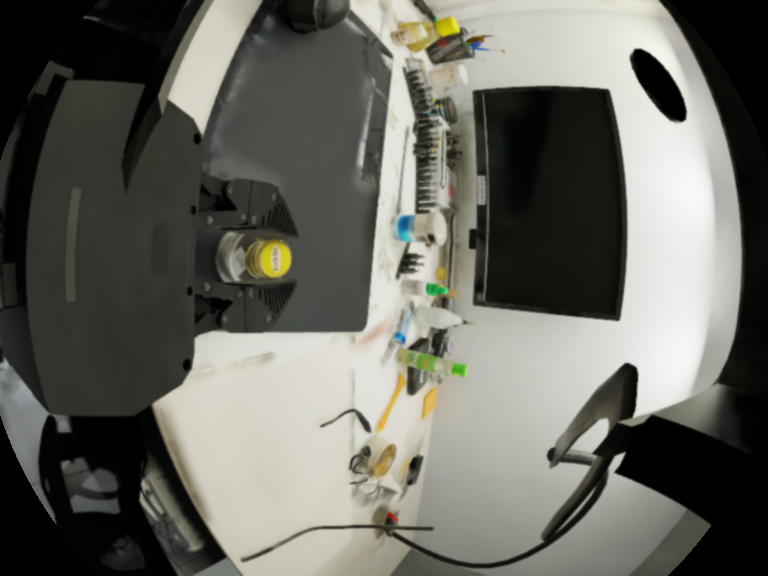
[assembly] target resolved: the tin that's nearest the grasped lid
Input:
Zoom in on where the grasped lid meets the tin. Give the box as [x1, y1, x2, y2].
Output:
[240, 210, 340, 310]
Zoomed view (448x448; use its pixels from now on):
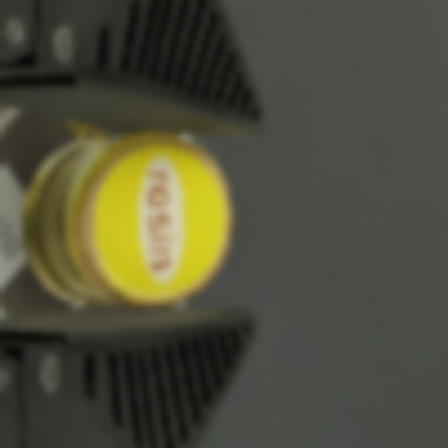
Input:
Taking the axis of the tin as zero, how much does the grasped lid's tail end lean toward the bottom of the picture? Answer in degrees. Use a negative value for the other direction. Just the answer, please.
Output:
-1
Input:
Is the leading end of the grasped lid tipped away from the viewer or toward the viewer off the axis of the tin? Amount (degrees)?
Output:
Away, 10 deg
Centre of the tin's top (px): [122, 222]
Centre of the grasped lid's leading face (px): [141, 220]
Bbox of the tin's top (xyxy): [58, 147, 181, 298]
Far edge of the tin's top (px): [182, 224]
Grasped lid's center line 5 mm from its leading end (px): [153, 220]
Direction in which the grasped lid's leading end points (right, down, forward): [-0.73, -0.09, 0.68]
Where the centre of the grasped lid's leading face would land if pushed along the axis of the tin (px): [124, 219]
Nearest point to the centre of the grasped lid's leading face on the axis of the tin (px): [139, 223]
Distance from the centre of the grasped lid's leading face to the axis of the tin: 1 mm
